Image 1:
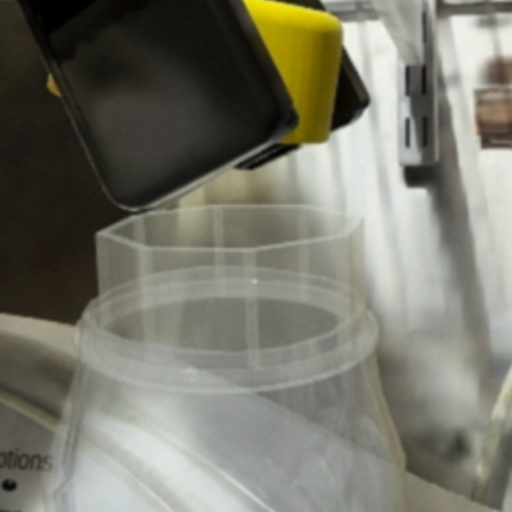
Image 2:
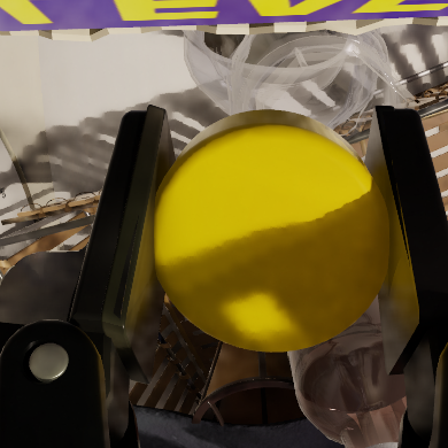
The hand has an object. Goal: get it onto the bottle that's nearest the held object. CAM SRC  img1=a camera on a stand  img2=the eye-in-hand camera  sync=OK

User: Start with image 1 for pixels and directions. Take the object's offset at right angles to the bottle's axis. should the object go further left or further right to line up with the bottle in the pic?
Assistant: further right
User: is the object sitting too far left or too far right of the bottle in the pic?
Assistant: too far left
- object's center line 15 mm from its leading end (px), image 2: x=270, y=244
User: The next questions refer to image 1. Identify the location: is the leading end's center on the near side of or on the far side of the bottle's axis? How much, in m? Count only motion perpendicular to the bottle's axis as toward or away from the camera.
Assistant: far side, 0.015 m
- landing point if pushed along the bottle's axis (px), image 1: x=192, y=204
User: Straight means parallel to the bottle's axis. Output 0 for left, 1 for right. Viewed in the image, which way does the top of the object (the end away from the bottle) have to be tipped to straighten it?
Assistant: 0
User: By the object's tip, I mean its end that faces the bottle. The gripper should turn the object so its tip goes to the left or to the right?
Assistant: So the tip goes to the right.
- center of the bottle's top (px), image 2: x=338, y=136
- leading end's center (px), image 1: x=188, y=115
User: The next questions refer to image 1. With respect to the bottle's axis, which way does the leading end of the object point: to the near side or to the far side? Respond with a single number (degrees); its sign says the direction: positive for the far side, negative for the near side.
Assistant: 1
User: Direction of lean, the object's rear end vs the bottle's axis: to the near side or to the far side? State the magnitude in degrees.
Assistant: near side, 1 deg
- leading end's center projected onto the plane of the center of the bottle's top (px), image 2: x=267, y=186
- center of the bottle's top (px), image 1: x=231, y=224
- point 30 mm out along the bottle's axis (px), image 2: x=375, y=213
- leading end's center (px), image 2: x=270, y=215
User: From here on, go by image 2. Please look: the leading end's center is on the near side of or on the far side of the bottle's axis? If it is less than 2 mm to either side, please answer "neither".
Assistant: far side
